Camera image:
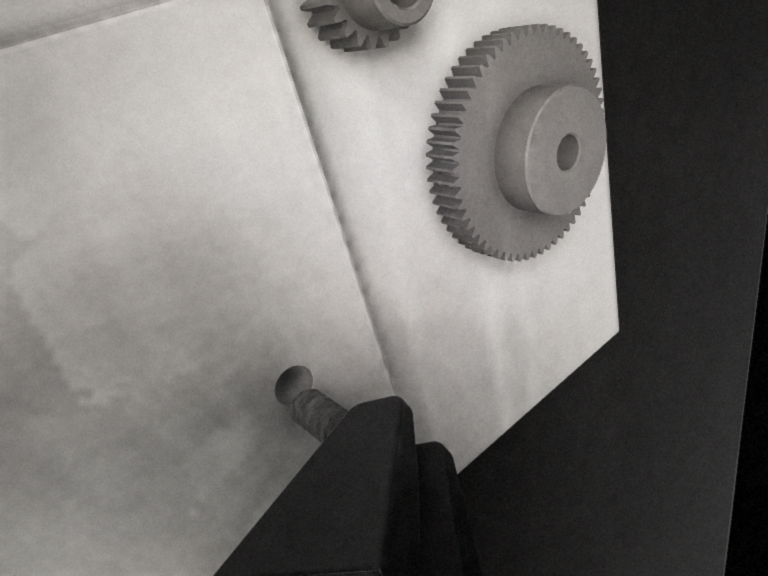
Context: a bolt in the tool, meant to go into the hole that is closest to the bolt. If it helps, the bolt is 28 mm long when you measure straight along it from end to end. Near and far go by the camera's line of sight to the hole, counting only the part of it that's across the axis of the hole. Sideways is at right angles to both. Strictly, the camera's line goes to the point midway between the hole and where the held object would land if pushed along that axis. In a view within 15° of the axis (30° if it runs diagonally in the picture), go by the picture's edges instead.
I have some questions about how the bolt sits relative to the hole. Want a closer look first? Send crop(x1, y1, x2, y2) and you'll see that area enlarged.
crop(240, 330, 370, 460)
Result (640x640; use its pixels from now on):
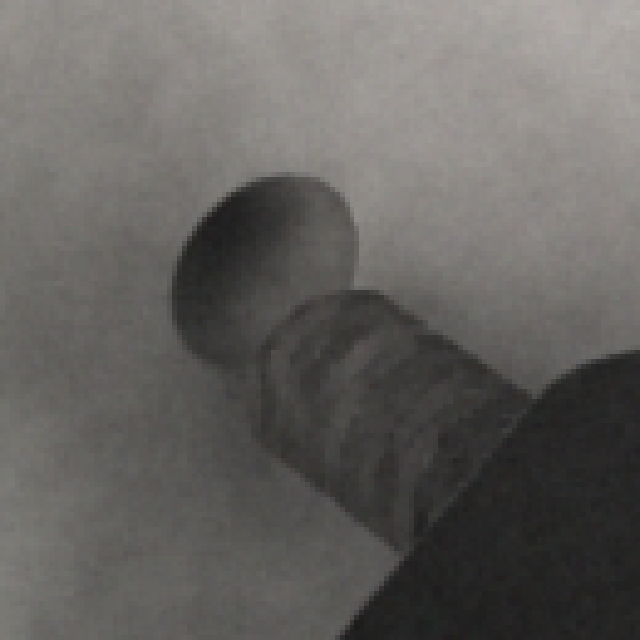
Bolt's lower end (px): [326, 372]
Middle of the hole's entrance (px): [269, 274]
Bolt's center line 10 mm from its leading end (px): [456, 467]
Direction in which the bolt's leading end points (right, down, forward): [-0.63, -0.23, 0.74]
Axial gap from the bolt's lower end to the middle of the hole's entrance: 3.3 mm
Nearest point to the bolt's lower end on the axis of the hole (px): [306, 304]
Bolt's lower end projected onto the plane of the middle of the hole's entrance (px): [290, 341]
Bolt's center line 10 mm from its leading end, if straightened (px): [447, 474]

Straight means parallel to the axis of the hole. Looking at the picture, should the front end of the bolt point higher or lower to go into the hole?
higher

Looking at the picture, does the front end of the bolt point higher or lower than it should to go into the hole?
lower

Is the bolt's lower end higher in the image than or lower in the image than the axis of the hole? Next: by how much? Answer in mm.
Lower, 1.6 mm

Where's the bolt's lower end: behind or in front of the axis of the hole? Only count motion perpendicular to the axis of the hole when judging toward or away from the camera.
Behind

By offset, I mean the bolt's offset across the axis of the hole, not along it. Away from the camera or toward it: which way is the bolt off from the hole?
away
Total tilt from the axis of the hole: 3°
